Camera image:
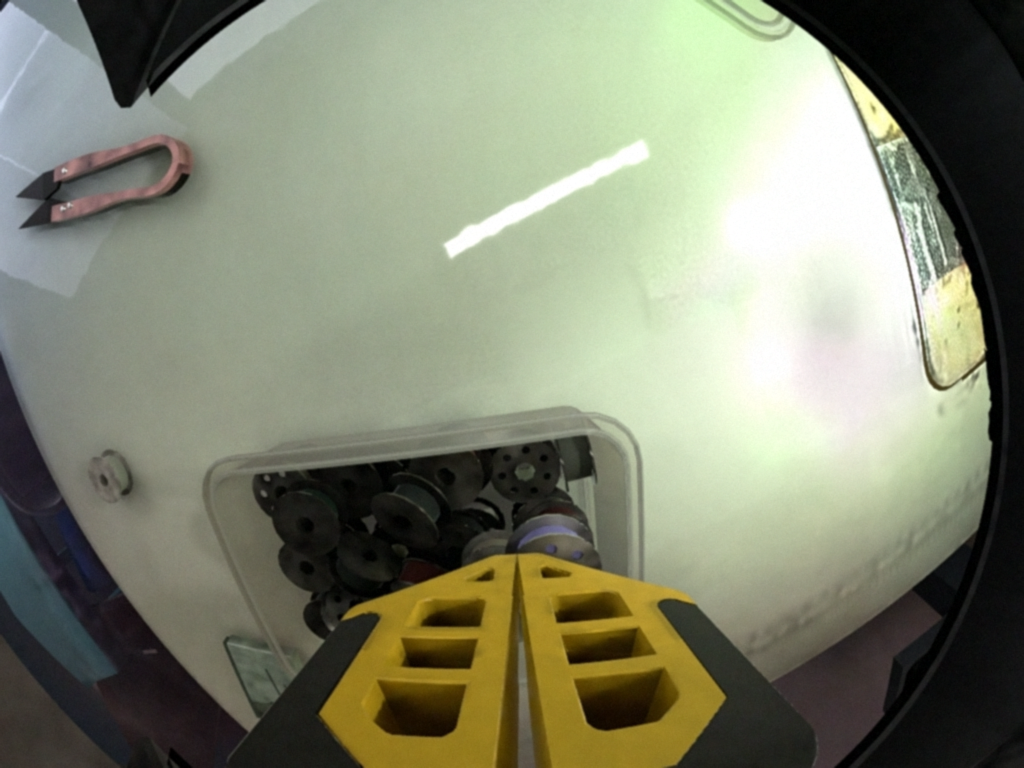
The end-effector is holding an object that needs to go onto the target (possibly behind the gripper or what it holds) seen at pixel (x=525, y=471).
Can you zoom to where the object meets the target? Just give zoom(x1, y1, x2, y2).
zoom(400, 360, 670, 630)
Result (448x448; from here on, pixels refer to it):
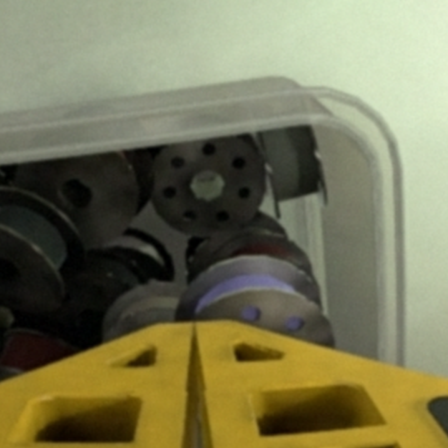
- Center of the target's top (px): (207, 185)
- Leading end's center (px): (248, 320)
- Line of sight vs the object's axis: 34°
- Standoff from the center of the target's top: 33.8 mm
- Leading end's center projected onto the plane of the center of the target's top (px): (229, 214)
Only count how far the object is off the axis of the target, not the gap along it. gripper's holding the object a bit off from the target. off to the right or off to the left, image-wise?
to the right
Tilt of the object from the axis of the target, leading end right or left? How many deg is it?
Left, 1°
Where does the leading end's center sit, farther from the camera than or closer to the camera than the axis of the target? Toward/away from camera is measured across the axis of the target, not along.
Farther
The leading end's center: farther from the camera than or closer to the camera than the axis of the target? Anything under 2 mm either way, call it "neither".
Farther
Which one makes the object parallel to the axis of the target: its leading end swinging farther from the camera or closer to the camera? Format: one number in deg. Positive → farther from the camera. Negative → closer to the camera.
-1
